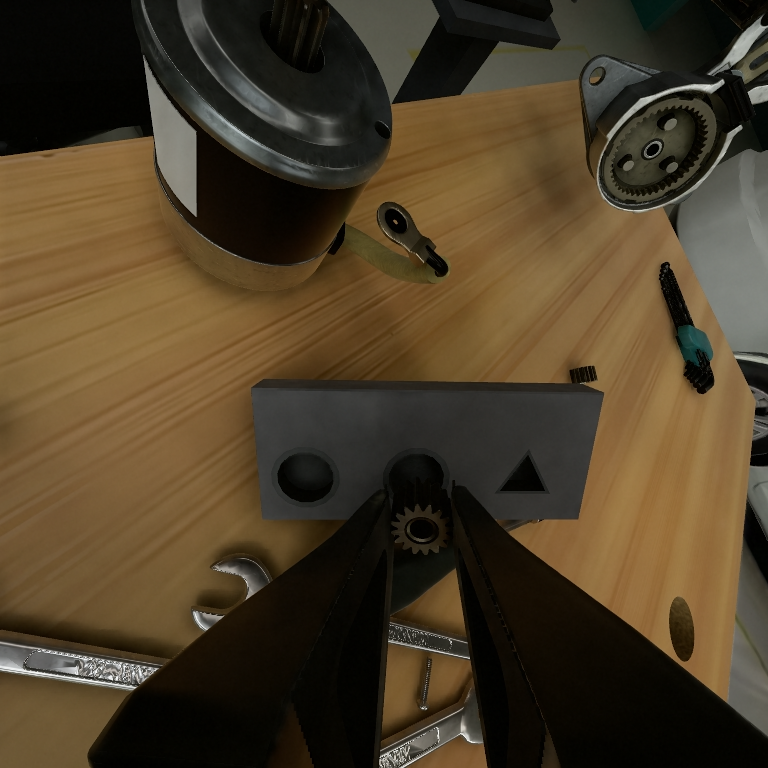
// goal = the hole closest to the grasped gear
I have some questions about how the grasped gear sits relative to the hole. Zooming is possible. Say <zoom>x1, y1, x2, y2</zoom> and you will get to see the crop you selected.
<zoom>350, 420, 470, 540</zoom>
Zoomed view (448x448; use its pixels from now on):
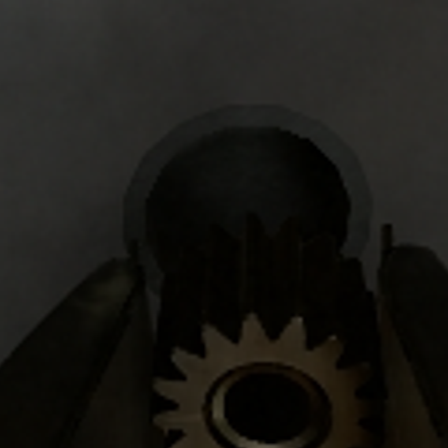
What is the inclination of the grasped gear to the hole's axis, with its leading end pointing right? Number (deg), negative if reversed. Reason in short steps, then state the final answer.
Leading end at (266, 301)
10 mm back along its center line: (267, 385)
If it were straight, that would be at (284, 378)
The difference has a component of 18.5 px left
At about 12.56 px/mm, that's 18.5 / 12.56 = 1.5 mm
Its rear end leans asin(1.5 / 10) = 9° that way, so its leading end points right
Answer: 9
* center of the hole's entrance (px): (247, 218)
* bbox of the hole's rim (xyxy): [145, 125, 350, 307]
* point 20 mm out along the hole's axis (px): (278, 350)
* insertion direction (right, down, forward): [-0.03, -0.25, 0.97]
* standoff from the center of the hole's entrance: 13.3 mm
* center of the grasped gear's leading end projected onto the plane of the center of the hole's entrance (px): (247, 219)
